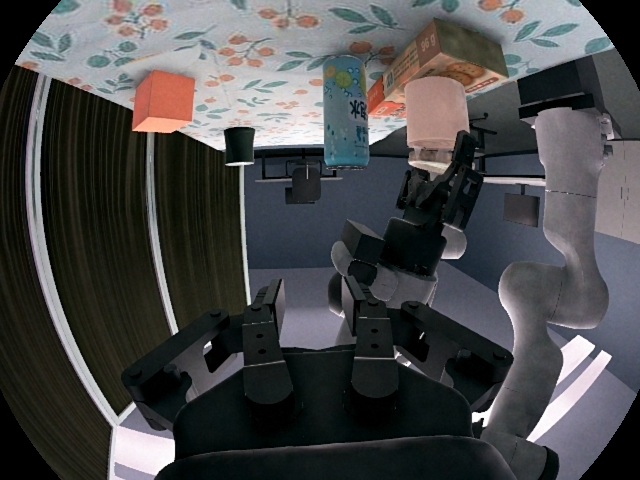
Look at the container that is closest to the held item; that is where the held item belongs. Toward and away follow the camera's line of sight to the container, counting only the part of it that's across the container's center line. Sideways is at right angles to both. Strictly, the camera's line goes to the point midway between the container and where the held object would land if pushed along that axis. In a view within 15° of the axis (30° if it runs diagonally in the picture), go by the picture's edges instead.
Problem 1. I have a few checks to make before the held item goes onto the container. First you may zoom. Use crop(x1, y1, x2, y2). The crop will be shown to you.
crop(370, 90, 500, 220)
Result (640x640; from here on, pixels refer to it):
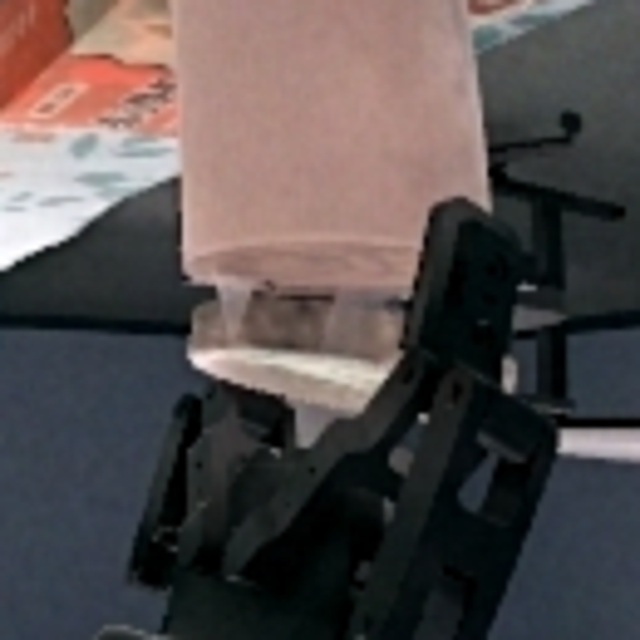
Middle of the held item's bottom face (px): (355,341)
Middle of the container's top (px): (338,263)
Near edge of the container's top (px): (336,232)
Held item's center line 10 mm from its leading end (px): (350,380)
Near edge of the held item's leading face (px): (357,306)
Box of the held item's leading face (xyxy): [194, 297, 516, 380]
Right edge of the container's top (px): (487,269)
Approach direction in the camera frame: [-0.02, -0.98, -0.21]
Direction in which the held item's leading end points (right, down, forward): [0.13, -0.97, -0.22]
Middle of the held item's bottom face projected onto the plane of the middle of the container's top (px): (352,265)

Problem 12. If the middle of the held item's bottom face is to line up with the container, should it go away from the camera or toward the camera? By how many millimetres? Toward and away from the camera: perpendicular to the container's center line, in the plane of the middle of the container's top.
Can't tell exactly from this view: somewhere between 12 mm toward and 16 mm away. A closer look or another angle would help.

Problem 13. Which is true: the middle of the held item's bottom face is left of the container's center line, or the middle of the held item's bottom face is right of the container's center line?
Right

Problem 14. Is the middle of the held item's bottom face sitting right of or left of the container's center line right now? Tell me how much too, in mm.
4 mm right
